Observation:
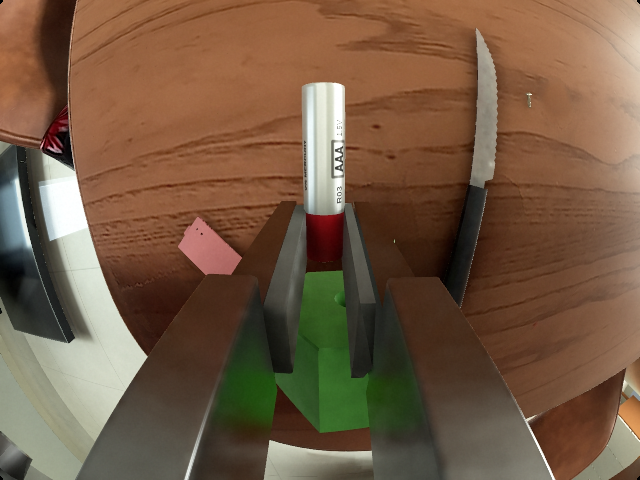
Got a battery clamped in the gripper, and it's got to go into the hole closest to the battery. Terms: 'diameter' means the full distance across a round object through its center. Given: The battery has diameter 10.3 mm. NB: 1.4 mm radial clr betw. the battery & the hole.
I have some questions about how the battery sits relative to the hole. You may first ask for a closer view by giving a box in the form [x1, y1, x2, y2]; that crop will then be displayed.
[170, 80, 450, 360]
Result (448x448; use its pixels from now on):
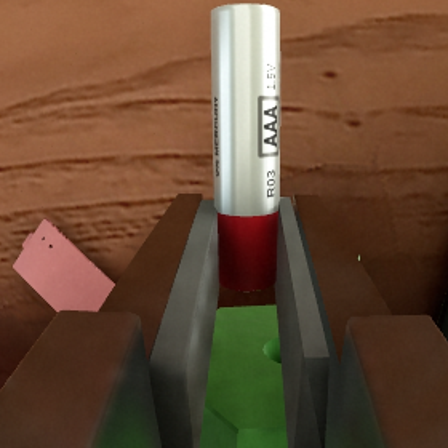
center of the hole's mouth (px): (296, 349)
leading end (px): (247, 285)
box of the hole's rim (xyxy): [263, 334, 329, 365]
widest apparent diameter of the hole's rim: 66 px
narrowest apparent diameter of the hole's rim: 31 px
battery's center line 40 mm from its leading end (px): (245, 37)
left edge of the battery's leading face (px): (216, 284)
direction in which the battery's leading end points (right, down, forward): [0.01, 0.94, 0.35]
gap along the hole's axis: 15.9 mm
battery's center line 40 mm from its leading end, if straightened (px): (244, 40)

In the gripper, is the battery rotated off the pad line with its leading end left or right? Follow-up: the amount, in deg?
right, 0.6 degrees

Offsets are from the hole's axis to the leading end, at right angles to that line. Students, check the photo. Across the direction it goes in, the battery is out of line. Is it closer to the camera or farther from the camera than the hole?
Closer

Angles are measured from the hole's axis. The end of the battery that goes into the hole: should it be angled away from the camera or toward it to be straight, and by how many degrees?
Toward the camera, 4.7°

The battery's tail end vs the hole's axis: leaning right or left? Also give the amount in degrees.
right, 0.5 degrees
